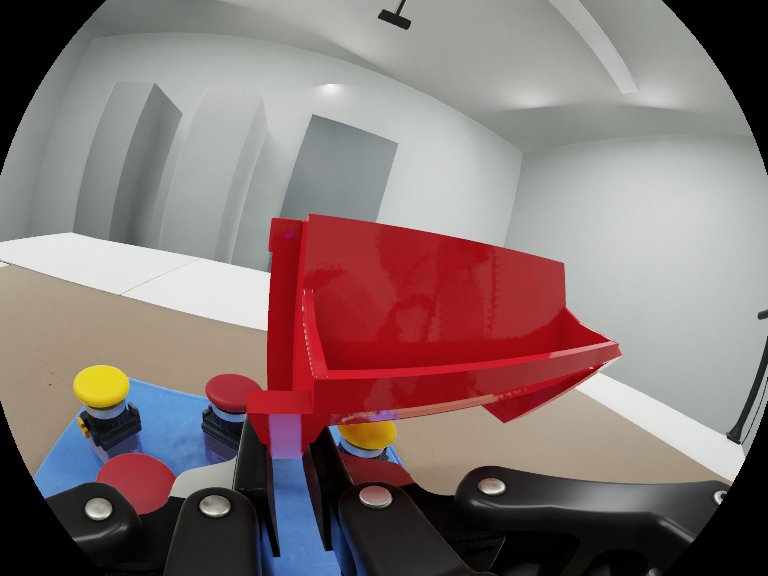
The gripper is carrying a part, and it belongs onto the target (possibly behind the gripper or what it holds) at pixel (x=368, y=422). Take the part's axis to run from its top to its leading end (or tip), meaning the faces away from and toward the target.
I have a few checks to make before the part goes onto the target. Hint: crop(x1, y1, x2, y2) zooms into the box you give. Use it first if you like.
crop(200, 140, 630, 570)
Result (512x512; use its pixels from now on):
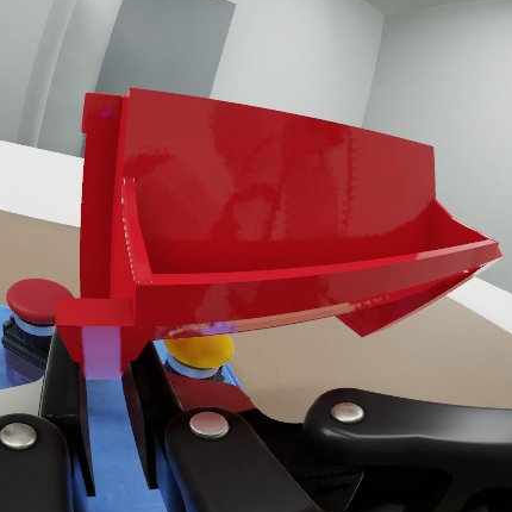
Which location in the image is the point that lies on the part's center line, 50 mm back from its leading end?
(211, 173)
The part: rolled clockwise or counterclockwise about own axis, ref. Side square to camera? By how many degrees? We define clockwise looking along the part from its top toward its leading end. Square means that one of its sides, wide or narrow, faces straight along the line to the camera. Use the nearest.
Counterclockwise, 20°
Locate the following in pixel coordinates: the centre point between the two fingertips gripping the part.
(101, 355)
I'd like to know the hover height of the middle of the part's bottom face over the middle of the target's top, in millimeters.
37.5 mm
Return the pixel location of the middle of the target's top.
(200, 336)
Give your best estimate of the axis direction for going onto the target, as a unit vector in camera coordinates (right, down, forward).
[-0.26, 0.96, 0.13]
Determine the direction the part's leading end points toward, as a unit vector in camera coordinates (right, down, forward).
[-0.13, 0.98, 0.13]
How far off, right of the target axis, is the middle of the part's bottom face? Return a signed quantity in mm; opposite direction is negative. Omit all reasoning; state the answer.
-10.3
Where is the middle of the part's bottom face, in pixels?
(198, 273)
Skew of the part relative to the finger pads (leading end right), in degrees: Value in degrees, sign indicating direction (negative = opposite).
0
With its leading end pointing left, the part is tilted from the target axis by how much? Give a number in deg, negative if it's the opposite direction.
-8
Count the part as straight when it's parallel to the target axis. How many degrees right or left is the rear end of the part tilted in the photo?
8° left.
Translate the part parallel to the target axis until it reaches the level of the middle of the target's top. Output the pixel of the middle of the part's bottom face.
(182, 332)
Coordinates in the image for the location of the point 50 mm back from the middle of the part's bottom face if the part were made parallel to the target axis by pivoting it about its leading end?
(226, 176)
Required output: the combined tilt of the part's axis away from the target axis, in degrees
8°
